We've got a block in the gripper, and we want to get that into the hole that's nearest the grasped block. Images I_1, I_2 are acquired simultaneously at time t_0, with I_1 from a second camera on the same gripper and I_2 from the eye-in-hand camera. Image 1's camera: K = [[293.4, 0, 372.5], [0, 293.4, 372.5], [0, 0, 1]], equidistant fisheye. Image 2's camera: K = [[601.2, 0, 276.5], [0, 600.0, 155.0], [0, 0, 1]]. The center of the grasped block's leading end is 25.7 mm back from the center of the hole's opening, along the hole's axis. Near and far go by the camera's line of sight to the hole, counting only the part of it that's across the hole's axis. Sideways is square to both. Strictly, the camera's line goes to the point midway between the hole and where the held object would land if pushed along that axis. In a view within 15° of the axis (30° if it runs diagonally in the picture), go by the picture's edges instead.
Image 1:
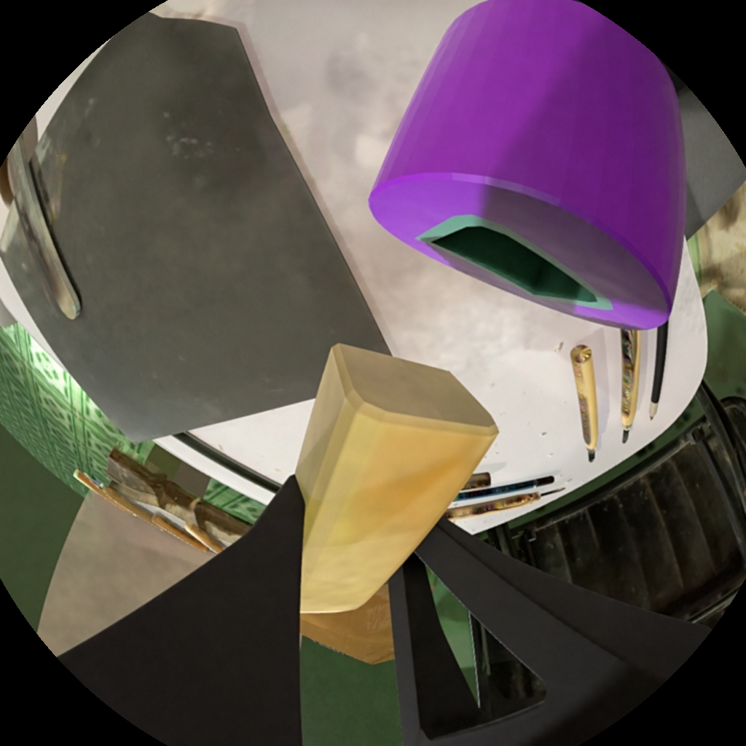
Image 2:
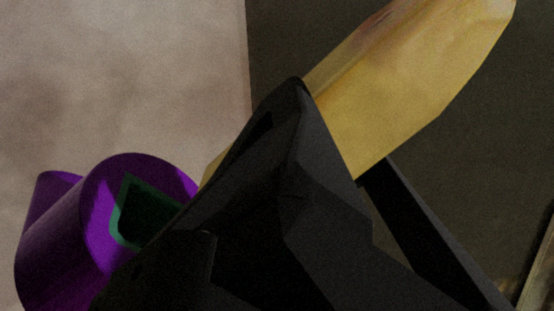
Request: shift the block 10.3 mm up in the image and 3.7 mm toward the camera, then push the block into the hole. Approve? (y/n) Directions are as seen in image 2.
No. Tilt the block's back end 5° down in the image and 6° toward the camera, pivoting on its leading end. Twist it 10° counterclockwise, as seen from its back end. Then make that move, and guide it straight in.

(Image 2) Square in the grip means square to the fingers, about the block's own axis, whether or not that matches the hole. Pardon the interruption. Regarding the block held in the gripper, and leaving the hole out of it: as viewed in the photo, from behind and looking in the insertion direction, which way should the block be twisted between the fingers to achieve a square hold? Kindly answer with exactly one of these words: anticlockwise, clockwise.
anticlockwise

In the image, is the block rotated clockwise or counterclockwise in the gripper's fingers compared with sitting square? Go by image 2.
clockwise

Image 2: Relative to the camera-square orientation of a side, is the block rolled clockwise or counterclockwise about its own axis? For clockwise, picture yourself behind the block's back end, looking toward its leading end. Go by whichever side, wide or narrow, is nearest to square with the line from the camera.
Counterclockwise
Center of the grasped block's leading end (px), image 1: (418, 385)
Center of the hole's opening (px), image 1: (516, 267)
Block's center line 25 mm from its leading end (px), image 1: (369, 488)
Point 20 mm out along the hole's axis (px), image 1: (478, 368)
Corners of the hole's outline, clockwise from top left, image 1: (430, 242), (481, 220), (607, 305), (534, 294)
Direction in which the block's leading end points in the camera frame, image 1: [0.33, -0.87, -0.37]
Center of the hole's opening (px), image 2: (158, 225)
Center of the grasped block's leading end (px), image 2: (229, 213)
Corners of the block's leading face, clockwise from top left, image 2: (204, 168), (265, 216), (256, 260), (188, 210)
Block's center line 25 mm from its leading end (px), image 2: (282, 169)
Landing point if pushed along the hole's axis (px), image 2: (182, 245)
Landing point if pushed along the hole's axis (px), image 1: (473, 239)
